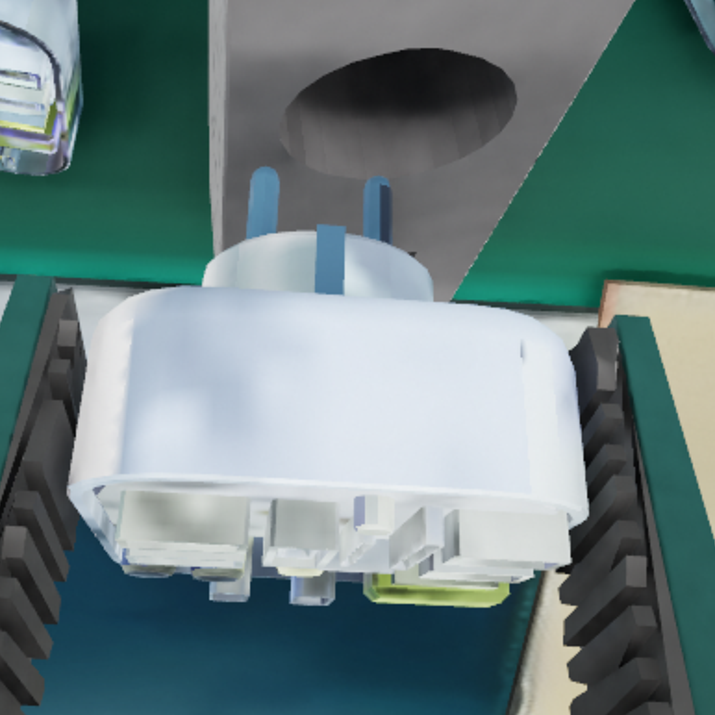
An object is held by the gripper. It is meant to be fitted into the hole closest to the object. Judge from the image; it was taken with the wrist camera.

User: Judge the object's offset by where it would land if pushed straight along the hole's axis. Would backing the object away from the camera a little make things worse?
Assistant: Yes
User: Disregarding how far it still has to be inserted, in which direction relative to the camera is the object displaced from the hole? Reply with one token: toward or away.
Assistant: away
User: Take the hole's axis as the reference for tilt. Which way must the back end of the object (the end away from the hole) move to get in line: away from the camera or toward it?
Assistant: Away from the camera
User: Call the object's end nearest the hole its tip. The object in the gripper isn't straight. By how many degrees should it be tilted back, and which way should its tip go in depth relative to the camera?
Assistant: 2°, tip toward the camera
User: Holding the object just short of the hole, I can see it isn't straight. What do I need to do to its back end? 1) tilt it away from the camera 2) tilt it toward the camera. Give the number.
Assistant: 1
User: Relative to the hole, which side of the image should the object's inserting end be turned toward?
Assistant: Left
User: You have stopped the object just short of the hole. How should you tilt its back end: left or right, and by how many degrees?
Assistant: Right, 8°
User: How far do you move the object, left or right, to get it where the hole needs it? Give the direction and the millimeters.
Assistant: 13.9 mm right
